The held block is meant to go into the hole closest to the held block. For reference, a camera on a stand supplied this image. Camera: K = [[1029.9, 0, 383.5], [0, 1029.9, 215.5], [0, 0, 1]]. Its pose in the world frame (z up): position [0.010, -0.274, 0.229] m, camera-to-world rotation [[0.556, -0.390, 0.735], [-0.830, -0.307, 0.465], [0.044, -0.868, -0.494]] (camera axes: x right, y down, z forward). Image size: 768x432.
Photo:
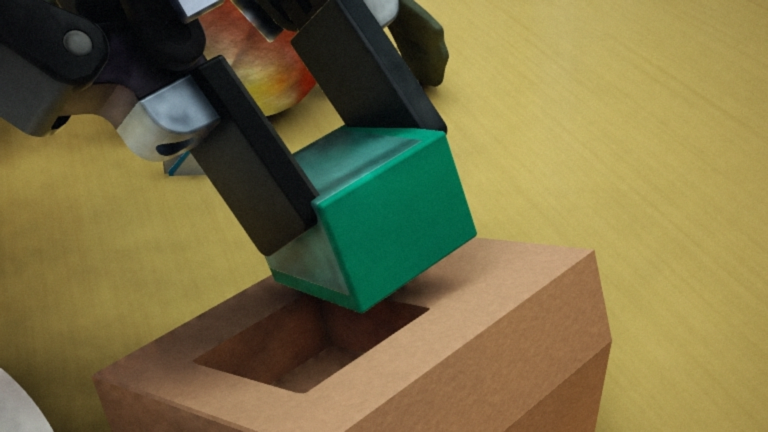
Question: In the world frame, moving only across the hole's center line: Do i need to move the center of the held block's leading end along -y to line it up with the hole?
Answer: No
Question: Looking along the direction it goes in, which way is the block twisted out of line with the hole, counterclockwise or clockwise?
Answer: It's twisted 9° clockwise out of line.
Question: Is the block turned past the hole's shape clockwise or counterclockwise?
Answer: clockwise
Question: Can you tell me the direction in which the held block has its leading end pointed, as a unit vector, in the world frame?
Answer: [0.11, -0.35, -0.93]
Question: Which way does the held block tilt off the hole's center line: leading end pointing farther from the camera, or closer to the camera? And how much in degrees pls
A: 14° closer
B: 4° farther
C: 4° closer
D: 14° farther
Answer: B
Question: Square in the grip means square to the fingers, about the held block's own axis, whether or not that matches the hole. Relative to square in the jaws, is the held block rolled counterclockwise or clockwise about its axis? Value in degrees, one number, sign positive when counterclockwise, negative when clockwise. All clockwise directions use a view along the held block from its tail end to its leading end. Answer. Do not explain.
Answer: -8
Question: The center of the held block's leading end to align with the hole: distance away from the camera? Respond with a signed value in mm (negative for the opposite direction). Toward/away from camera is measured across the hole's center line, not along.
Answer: -11.8
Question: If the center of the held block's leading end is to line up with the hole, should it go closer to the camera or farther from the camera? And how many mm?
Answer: Closer, 11.8 mm
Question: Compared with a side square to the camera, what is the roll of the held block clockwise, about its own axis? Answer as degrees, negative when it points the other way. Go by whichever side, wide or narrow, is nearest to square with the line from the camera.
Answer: -29
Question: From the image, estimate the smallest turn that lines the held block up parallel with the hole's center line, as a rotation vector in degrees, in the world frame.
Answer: [1, 6, -2]
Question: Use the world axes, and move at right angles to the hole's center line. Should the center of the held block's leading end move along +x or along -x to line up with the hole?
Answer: -x
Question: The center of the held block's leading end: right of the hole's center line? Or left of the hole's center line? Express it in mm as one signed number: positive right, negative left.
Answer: 17.7
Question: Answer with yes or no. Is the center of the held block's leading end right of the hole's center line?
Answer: Yes
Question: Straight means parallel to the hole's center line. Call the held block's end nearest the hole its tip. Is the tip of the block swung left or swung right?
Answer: It's swung right.
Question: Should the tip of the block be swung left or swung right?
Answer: It should be swung left.
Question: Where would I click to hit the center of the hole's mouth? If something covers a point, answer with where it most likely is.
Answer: (309, 335)
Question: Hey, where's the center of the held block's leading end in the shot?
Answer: (374, 259)
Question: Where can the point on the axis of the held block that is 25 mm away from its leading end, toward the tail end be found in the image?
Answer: (336, 158)
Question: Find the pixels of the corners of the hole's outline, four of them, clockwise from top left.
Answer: (189, 361), (315, 287), (432, 308), (302, 395)
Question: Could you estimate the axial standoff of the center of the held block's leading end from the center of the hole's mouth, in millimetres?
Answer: 8.0 mm
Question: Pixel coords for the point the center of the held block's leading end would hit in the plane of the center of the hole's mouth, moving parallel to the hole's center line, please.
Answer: (382, 292)
